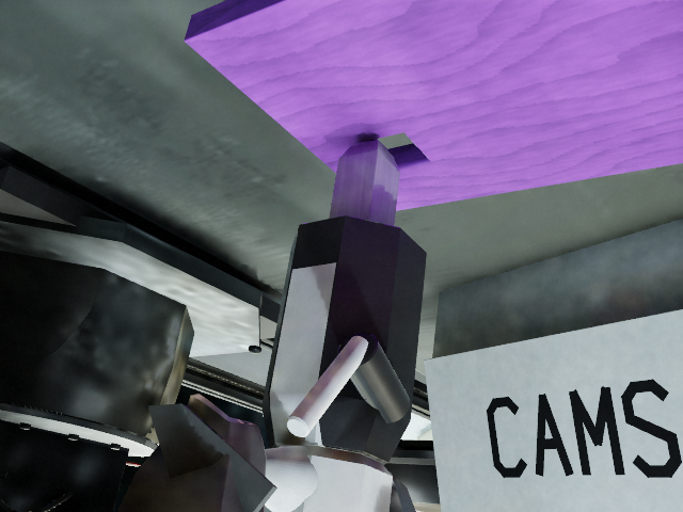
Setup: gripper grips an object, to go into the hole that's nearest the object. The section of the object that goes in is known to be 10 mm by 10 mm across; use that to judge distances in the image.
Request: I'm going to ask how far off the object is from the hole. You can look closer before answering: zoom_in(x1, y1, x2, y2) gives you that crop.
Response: zoom_in(230, 80, 470, 320)
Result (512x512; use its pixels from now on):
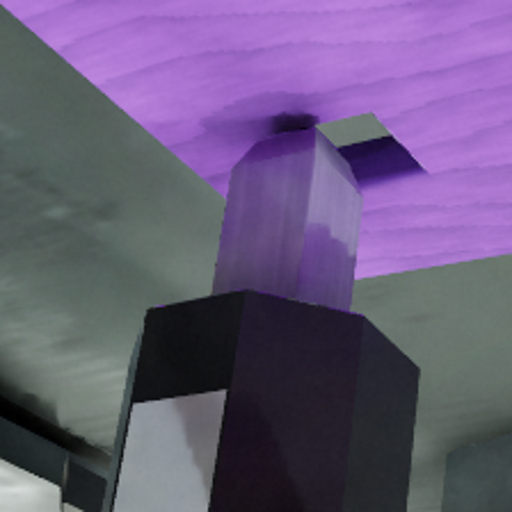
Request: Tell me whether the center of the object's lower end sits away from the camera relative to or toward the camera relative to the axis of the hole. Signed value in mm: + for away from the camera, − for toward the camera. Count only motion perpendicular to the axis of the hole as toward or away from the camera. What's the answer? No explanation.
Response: -3.8
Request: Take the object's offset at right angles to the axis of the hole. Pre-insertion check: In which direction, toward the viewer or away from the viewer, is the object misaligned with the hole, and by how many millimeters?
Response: Toward the viewer, 3.8 mm
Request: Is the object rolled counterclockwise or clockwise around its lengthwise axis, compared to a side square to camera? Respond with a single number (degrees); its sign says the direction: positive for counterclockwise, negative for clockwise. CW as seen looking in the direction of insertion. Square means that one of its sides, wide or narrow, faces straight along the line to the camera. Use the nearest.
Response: 36
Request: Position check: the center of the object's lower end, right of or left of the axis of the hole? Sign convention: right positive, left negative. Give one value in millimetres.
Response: -4.8
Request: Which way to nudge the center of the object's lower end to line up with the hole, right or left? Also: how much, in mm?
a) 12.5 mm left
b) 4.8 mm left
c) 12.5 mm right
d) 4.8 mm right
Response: d
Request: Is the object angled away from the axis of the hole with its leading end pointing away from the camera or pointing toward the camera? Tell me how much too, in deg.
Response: 2 degrees away
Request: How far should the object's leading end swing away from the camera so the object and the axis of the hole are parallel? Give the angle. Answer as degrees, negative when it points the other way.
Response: -2
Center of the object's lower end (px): [302, 151]
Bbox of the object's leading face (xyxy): [247, 120, 356, 180]
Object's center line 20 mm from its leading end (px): [277, 323]
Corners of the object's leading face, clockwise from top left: [247, 138], [316, 120], [356, 164], [289, 180]
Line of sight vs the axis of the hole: 58 degrees
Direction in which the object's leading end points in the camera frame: [0.14, -0.89, 0.43]
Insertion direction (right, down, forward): [0.15, -0.91, 0.39]
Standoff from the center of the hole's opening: 2.5 mm
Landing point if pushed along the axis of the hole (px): [305, 130]
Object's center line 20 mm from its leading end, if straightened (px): [274, 326]
